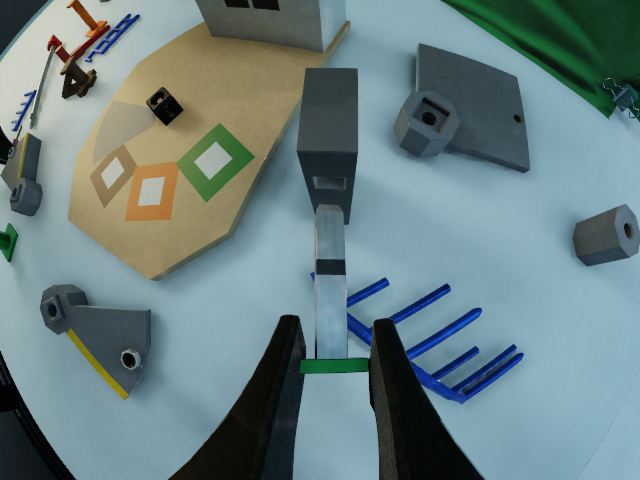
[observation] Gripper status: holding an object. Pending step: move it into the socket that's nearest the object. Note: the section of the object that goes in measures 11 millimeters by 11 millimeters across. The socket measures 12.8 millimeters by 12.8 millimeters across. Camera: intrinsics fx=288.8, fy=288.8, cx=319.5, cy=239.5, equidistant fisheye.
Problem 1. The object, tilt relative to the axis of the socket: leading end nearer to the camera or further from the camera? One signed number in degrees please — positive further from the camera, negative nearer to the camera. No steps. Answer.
11
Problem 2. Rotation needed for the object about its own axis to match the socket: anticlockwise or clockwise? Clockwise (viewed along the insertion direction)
anticlockwise
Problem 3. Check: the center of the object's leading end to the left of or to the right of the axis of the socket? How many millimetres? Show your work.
Leading end at x=328, y=208, socket at x=329, y=183
Gap along the axis ≈ 10.6 mm
Pushed straight in, it lands at x=329, y=185
Its miss has a component of 0.1 px to the left
Scale that way ≈ 2.34 px/mm
Offset = 0.1 / 2.34 = 0.0 mm
=> 0.0 mm
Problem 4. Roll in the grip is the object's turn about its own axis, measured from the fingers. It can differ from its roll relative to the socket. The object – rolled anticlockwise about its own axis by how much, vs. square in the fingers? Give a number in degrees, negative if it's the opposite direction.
-10
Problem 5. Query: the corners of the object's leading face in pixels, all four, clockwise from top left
x=318, y=203, x=340, y=204, x=337, y=214, x=316, y=213
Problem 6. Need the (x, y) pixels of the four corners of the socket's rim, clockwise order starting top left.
x=313, y=176, x=345, y=177, x=344, y=189, x=315, y=188
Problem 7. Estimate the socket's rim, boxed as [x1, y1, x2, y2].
[313, 176, 345, 189]
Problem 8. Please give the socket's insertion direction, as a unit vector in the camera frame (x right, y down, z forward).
[0.06, -0.98, 0.19]
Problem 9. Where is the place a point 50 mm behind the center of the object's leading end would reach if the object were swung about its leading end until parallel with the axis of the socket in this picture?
x=321, y=329
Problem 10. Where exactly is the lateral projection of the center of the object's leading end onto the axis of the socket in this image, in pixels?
x=328, y=207
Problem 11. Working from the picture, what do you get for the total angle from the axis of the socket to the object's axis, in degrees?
11°
